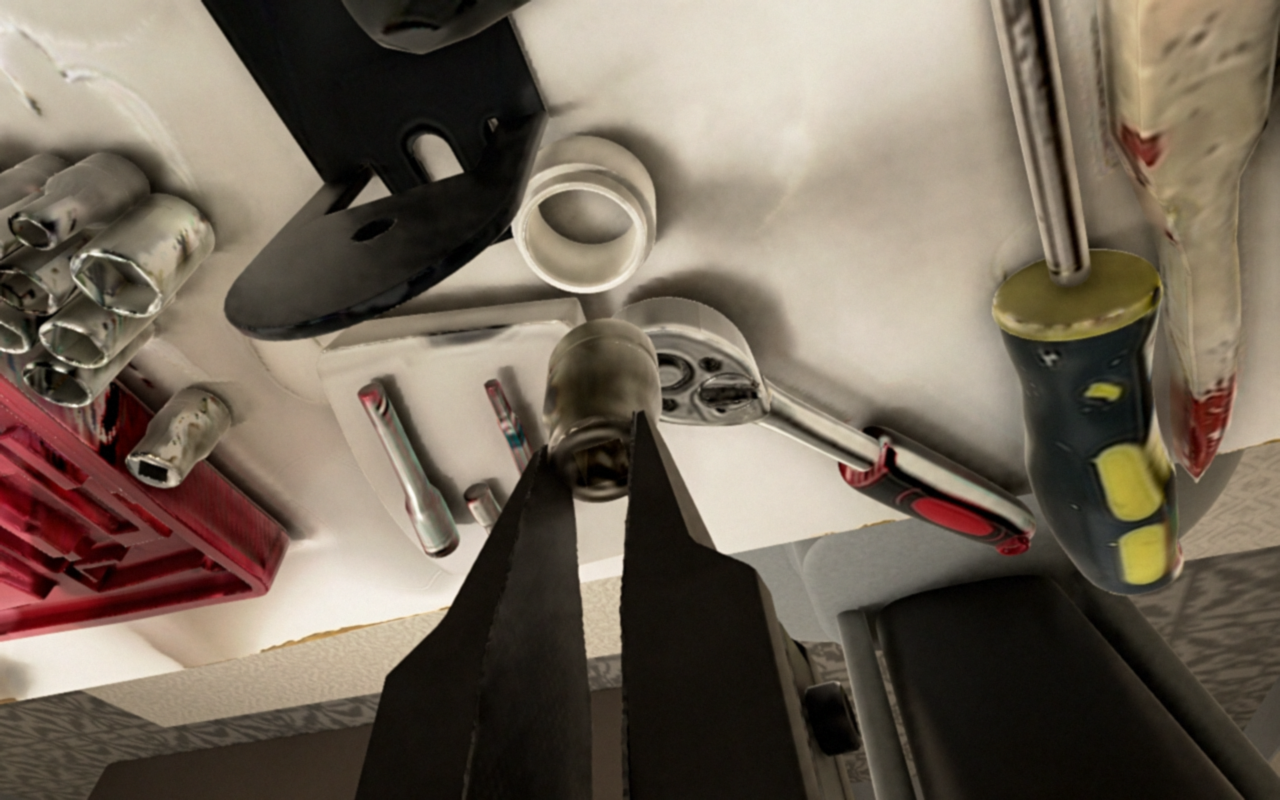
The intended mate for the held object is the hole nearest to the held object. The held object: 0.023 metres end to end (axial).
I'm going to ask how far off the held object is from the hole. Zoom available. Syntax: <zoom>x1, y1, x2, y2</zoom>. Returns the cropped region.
<zoom>360, 30, 840, 510</zoom>
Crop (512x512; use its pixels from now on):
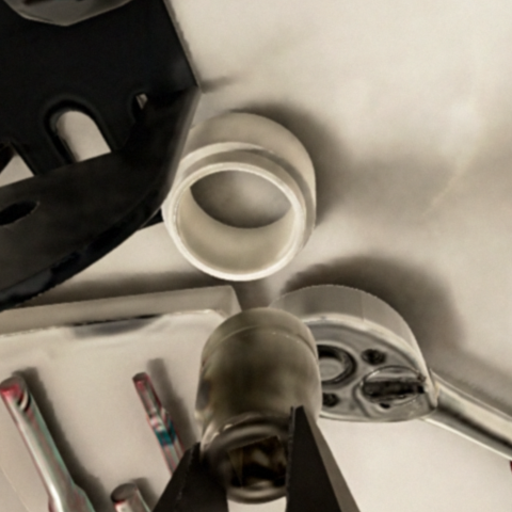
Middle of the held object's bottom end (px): (259,359)
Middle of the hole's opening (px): (237,224)
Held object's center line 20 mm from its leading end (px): (263,454)
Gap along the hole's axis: 27.6 mm
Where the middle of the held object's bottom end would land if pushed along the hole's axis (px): (266,264)
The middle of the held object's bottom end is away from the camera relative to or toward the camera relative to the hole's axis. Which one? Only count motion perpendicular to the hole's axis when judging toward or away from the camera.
Away
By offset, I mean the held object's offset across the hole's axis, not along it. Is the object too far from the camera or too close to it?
Too far from the camera, by 7.5 mm.
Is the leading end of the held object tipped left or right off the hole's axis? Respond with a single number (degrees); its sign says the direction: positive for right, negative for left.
-4
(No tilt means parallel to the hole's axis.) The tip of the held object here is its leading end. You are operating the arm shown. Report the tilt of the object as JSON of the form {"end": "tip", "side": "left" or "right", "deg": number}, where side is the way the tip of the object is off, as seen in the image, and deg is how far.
{"end": "tip", "side": "left", "deg": 4}
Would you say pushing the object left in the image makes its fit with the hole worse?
No
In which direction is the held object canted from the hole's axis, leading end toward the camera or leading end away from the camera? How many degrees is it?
Away, 1°
